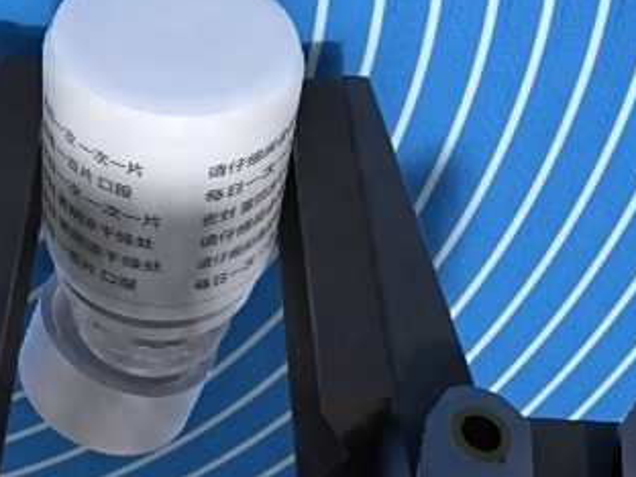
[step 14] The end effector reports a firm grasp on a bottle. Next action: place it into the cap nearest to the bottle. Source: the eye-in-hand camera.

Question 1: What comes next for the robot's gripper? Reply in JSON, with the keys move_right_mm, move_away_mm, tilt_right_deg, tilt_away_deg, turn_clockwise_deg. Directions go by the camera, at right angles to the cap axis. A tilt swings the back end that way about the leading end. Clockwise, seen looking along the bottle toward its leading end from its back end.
{"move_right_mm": -2.6, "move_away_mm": 4.1, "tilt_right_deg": 12, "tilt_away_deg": 13, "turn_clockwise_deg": 0}
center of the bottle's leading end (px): x=151, y=311
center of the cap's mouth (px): x=131, y=318
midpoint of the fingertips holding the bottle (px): x=166, y=123
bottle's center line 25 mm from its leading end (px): x=160, y=203
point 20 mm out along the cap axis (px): x=169, y=229
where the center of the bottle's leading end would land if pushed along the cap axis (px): x=138, y=341
